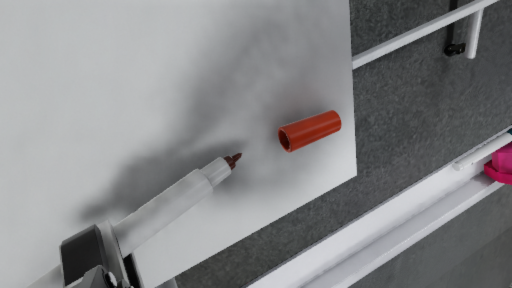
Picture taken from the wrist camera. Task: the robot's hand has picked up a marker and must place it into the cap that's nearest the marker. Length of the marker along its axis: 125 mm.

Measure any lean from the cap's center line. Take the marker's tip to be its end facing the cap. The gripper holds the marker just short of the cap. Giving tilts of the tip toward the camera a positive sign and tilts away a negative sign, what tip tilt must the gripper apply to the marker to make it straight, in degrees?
+7°
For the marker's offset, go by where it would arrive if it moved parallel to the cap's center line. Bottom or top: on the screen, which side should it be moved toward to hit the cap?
bottom
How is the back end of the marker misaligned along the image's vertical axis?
Tilted down
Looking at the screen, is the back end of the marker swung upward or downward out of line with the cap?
downward
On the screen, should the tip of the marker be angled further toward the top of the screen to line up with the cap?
No
